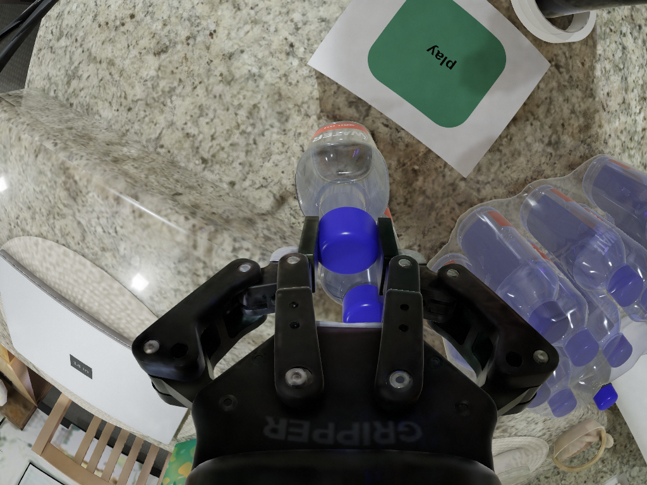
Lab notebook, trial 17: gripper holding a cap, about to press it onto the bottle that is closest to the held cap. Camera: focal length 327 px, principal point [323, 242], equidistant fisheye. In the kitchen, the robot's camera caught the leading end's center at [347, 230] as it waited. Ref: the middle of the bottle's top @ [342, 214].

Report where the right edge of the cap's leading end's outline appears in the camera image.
[377, 230]
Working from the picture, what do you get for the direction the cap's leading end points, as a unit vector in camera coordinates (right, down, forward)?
[0.05, -0.69, 0.73]
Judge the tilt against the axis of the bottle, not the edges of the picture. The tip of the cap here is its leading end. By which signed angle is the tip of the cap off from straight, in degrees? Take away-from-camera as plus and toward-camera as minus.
-16°
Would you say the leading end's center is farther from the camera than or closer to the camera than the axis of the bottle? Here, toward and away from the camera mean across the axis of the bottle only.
Farther
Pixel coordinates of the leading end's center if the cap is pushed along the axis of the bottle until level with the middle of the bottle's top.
[347, 224]
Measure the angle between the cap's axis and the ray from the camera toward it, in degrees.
41°
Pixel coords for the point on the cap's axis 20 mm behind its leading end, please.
[347, 257]
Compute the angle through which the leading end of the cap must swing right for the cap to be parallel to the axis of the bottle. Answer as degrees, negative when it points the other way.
0
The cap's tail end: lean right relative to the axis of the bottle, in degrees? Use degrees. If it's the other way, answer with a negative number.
0
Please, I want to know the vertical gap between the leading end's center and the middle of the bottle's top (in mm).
6.5 mm
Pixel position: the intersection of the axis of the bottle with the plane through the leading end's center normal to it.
[342, 219]
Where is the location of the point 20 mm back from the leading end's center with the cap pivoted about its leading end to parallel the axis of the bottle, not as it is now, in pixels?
[347, 248]
